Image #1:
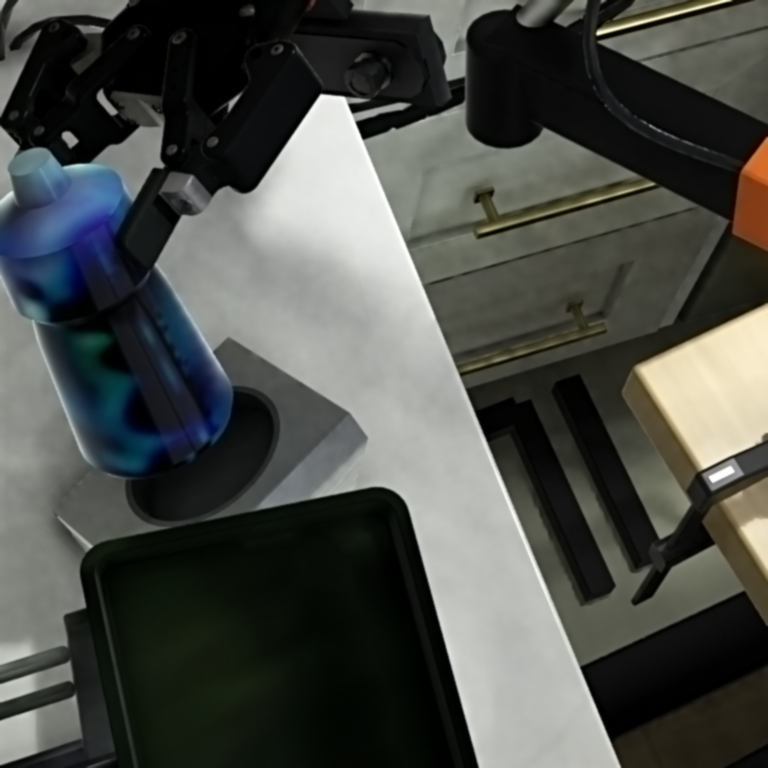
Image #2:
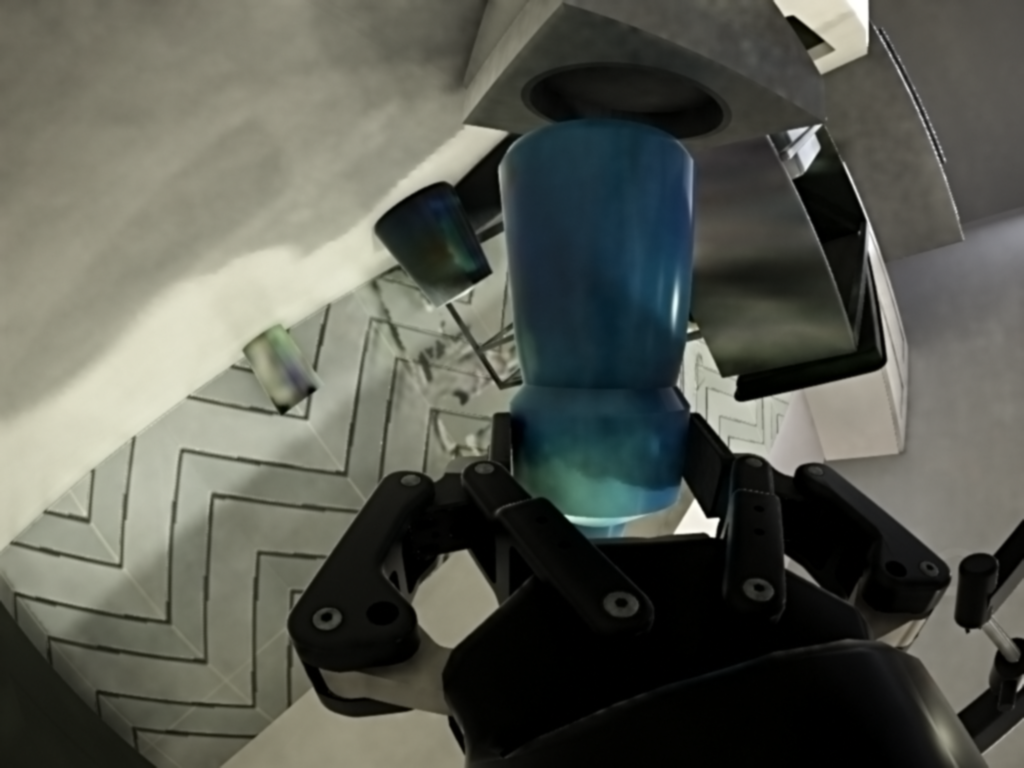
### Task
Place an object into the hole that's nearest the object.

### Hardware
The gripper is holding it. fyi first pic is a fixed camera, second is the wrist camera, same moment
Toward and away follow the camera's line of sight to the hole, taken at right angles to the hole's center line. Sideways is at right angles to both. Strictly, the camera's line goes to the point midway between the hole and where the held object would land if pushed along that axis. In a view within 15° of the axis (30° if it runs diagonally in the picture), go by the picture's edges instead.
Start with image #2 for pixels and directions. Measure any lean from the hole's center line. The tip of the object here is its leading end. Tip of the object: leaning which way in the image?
Left
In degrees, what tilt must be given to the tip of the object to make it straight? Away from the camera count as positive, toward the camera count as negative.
-8°
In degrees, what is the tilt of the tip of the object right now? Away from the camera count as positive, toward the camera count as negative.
+8°
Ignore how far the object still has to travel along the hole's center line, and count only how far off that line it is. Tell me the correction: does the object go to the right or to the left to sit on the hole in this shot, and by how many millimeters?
To the right, 9.4 millimeters
